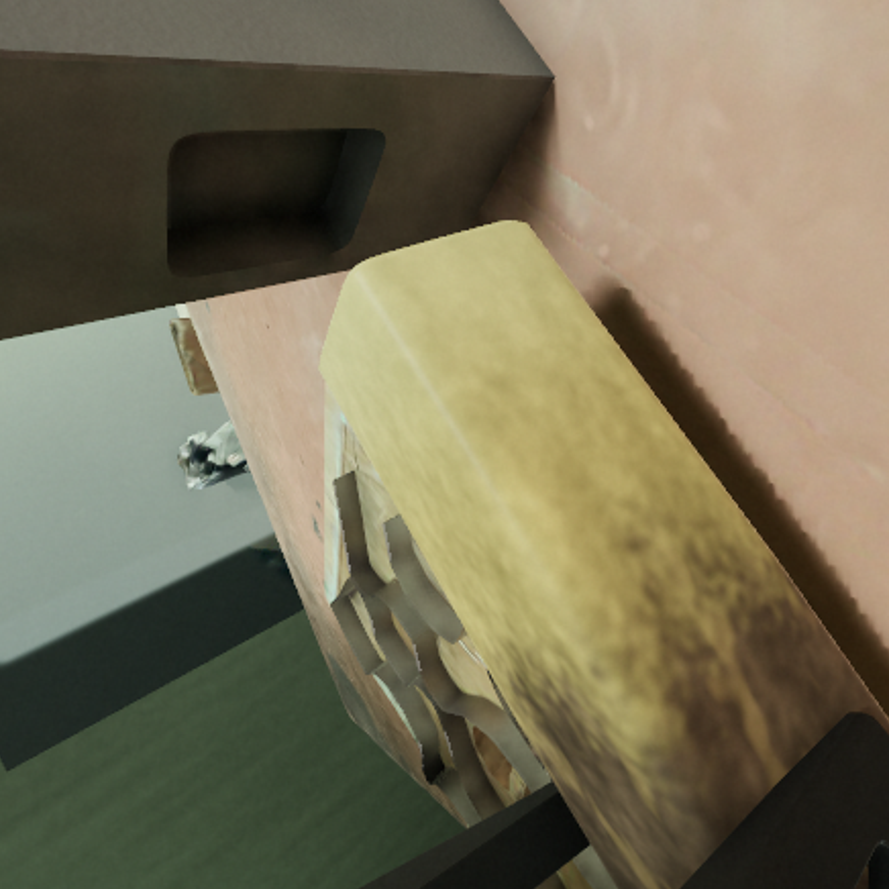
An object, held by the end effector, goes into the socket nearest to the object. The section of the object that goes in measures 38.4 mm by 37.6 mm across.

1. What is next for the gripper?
Tilt the object's tail end 3° closer to the camera, pivoting on its leading end. Roll it 4° clockwise, as seen from its tail end. Shift the object 14.3 mm left and 1.2 mm farther from the camera. Then push it straight in.
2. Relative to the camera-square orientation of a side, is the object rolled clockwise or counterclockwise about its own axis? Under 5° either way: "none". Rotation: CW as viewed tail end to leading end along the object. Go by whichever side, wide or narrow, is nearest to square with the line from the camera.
clockwise
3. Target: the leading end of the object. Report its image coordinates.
(415, 289)
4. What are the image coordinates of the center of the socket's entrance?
(278, 205)
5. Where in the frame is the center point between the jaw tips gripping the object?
(781, 735)
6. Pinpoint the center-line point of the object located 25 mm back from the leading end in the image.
(486, 398)
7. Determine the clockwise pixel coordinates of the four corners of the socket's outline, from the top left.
(165, 132), (392, 126), (348, 250), (167, 282)
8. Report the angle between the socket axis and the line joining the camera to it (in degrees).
54
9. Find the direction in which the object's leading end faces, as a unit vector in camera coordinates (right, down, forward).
[-0.55, -0.82, 0.14]
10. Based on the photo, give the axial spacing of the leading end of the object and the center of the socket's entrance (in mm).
29.8
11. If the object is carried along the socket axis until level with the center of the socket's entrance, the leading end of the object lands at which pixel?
(343, 170)
